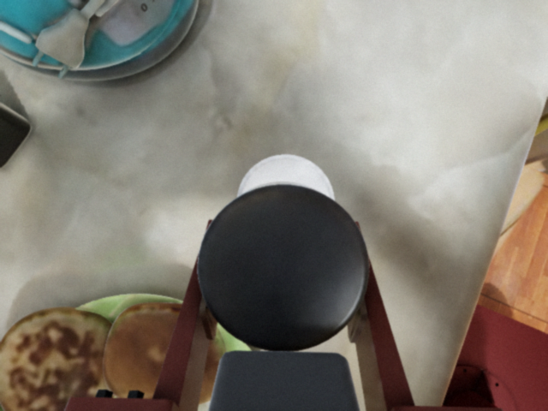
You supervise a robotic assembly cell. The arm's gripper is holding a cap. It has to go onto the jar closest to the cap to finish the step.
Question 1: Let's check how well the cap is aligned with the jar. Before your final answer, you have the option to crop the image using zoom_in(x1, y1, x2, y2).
zoom_in(150, 71, 490, 411)
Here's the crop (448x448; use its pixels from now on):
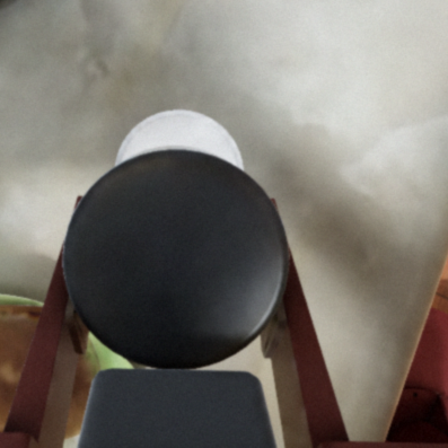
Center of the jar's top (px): (178, 172)
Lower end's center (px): (174, 238)
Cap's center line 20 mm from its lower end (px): (175, 261)
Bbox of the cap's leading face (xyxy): [82, 145, 267, 326]
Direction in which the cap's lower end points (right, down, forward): [0.01, -0.12, 0.99]
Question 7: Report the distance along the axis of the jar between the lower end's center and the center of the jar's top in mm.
Can't tell exactly when looking along the axis: roughly 9 to 23 mm. A look from the side would settle it.
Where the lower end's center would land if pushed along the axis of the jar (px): (174, 238)
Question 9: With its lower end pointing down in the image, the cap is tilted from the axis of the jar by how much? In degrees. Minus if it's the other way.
-15
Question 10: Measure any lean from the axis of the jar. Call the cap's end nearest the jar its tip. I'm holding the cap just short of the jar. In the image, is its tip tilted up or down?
Up
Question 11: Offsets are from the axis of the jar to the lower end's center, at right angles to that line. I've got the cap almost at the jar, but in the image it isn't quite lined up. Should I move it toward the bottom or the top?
top
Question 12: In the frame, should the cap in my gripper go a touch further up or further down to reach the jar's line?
up
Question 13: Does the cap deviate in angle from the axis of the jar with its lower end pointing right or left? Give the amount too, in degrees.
0 degrees
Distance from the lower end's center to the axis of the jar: 21.1 mm
